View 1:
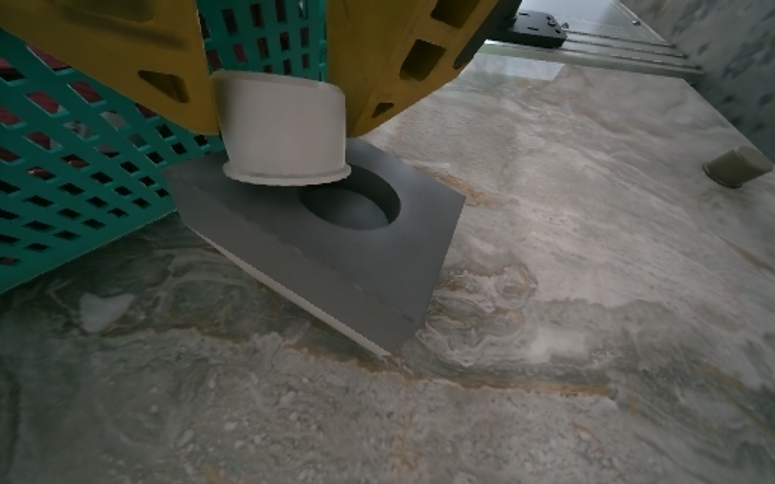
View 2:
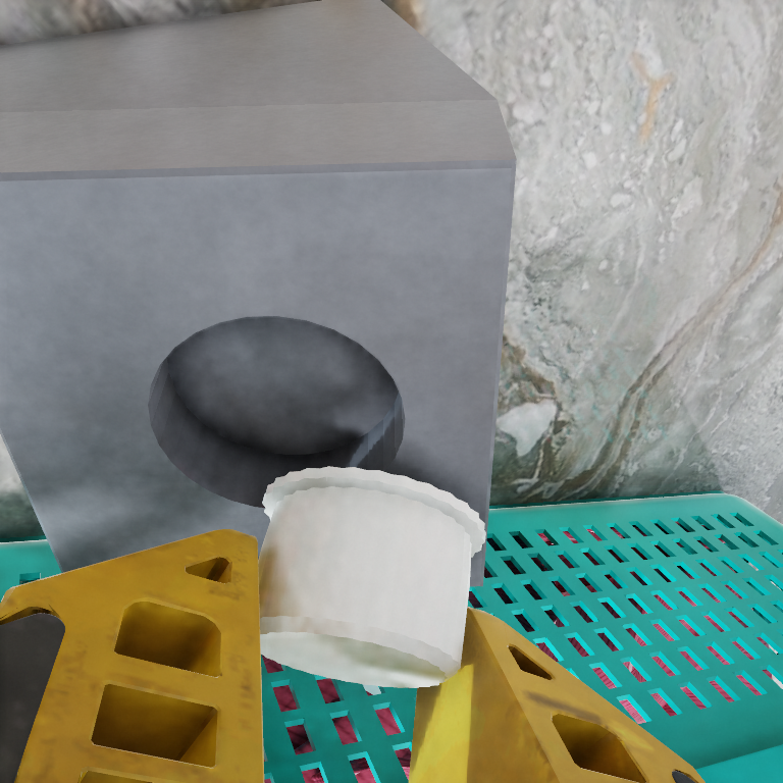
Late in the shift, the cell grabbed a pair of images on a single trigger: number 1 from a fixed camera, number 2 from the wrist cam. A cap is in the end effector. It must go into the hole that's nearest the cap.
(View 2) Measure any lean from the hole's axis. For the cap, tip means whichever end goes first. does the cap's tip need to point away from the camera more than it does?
yes
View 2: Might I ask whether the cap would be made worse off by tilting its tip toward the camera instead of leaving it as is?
Yes
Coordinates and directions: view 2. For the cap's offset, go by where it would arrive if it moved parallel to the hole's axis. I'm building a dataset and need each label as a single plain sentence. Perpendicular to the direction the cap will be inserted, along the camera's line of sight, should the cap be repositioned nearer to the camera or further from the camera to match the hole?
It should be repositioned nearer to the camera.
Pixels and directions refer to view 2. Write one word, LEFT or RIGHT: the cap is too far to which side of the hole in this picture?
RIGHT
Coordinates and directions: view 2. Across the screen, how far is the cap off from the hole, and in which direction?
15.0 mm to the right
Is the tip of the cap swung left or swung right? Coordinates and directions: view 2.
It's swung right.
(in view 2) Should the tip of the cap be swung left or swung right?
It should be swung left.
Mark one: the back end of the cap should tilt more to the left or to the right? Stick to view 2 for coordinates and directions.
right
